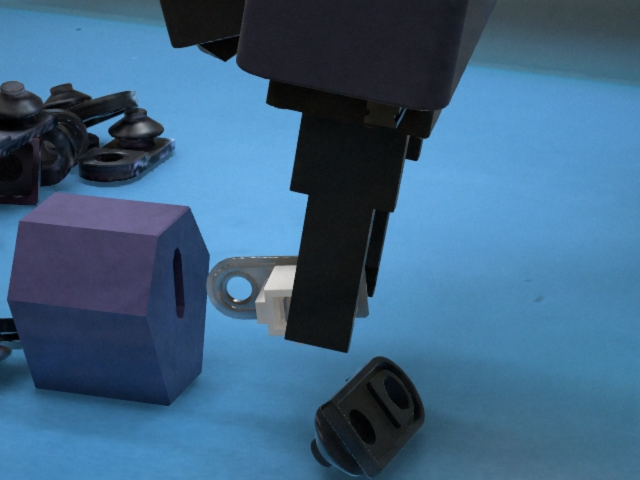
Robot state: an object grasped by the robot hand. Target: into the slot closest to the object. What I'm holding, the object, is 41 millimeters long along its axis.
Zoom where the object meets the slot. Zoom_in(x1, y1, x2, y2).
zoom_in(140, 170, 440, 470)
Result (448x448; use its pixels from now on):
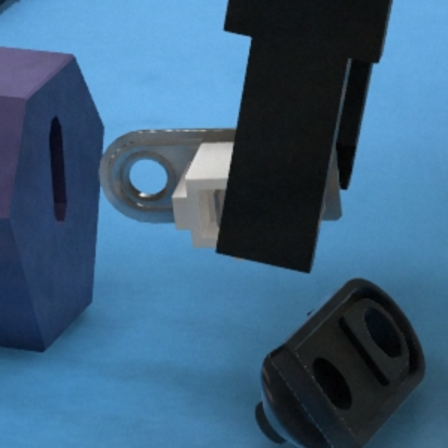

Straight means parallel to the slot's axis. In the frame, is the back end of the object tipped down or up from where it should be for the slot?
up

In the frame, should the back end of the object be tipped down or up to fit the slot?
down
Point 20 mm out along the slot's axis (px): (166, 184)

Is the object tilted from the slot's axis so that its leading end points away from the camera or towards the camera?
Towards

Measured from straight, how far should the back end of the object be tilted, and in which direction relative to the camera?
9°, toward the camera
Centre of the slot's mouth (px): (58, 171)
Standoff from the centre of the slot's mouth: 8 mm
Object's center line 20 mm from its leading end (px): (215, 175)
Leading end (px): (99, 177)
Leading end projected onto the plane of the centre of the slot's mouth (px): (58, 172)
